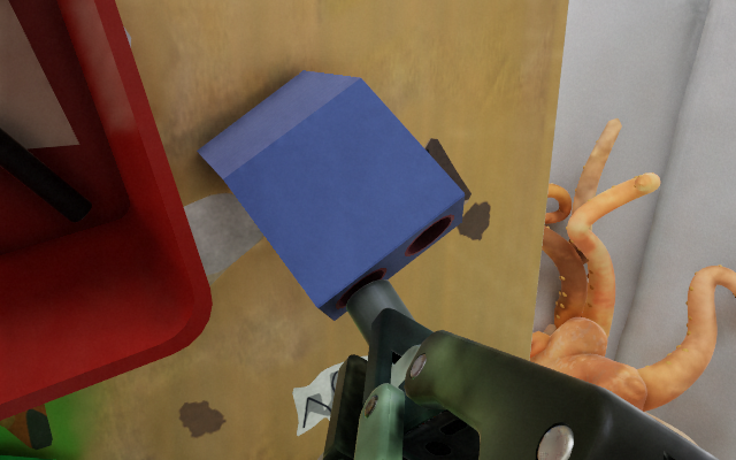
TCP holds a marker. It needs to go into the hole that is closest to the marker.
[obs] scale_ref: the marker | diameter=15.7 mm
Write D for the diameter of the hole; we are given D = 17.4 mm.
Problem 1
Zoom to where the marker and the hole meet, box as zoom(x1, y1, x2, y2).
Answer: zoom(310, 230, 430, 350)
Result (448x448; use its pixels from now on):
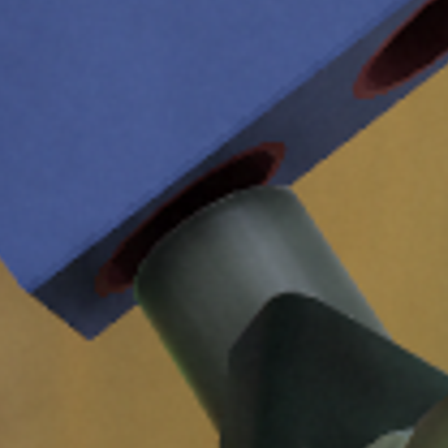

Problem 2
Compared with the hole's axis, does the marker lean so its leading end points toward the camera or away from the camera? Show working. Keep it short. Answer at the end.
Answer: If it were straight, the marker would be seen about 77° from end-on
It's seen about 72° from end-on
Its rear end leans 77 - 72 = 5° toward the camera, so its leading end points away from the camera
So: away

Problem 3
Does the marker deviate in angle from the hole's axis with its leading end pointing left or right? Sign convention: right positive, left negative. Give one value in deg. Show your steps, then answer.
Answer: Leading end at (207, 233)
10 mm back along its center line: (271, 333)
If it were straight, that would be at (281, 328)
The difference has a component of 10.3 px left
At about 12.39 px/mm, that's 10.3 / 12.39 = 0.8 mm
Its rear end leans asin(0.8 / 10) = 5° that way, so its leading end points right
So: 5

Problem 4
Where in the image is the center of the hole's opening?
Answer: (190, 219)

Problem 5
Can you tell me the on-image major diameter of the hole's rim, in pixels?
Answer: 212

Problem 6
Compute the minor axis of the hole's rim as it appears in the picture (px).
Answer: 49

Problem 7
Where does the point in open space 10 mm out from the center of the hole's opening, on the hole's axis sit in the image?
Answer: (264, 314)

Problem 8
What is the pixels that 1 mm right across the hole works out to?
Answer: 12.1

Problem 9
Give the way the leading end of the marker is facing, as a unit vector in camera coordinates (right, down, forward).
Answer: [-0.52, -0.76, 0.39]

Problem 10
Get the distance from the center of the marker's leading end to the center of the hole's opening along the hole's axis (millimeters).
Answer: 1.8

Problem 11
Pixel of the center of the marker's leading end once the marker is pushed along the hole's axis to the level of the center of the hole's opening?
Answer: (194, 216)
